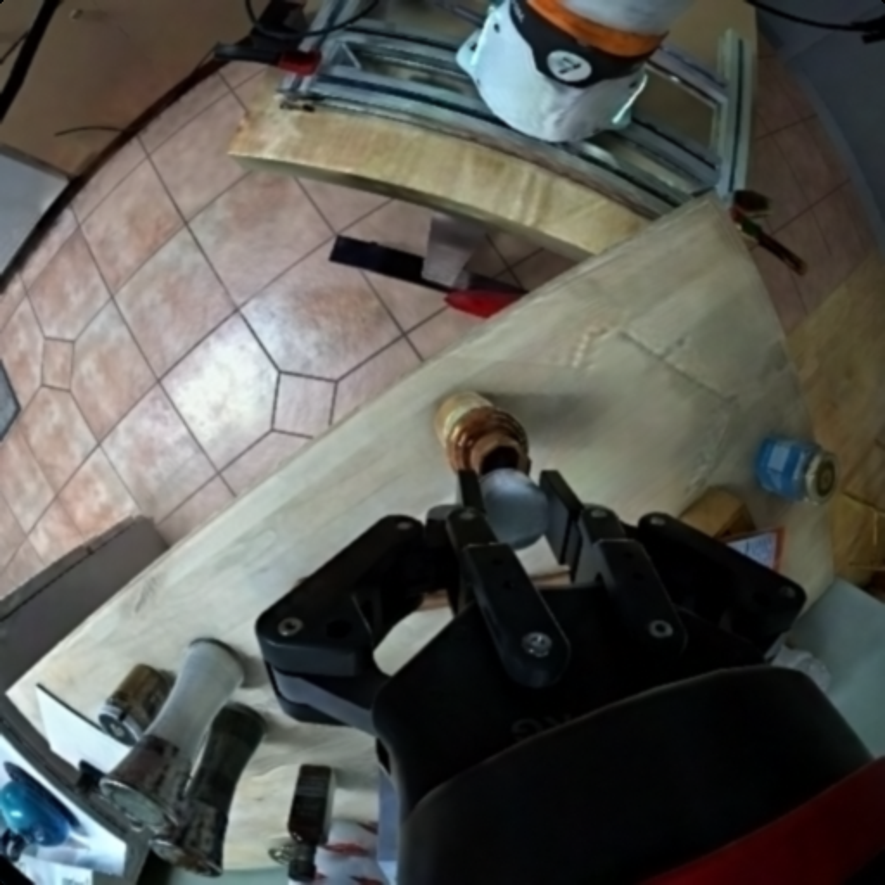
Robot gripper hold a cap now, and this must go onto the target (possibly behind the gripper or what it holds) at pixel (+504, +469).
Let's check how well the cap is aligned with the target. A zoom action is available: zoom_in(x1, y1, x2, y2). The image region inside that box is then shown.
zoom_in(440, 430, 620, 610)
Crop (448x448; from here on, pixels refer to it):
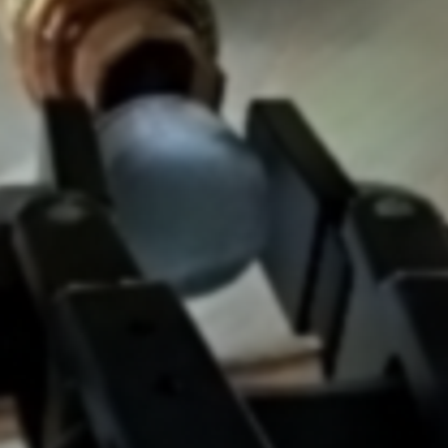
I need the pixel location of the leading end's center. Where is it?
(160, 183)
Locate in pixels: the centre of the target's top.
(159, 96)
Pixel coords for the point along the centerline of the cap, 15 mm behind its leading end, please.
(178, 206)
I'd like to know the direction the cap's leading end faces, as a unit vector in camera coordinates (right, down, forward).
[-0.04, -0.09, 1.00]
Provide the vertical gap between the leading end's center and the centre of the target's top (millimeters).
10.6
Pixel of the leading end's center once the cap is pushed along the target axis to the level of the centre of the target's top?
(147, 163)
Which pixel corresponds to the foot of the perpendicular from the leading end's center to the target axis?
(173, 113)
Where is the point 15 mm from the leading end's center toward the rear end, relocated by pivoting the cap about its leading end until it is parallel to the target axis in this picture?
(180, 215)
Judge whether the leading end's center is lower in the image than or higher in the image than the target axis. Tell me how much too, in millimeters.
12.0 mm lower
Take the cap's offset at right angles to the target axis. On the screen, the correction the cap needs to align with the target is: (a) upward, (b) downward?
(a) upward
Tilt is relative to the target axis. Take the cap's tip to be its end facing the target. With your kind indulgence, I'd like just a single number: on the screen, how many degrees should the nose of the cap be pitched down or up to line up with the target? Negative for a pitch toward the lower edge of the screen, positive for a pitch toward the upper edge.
+6°
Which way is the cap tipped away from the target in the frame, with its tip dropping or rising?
dropping
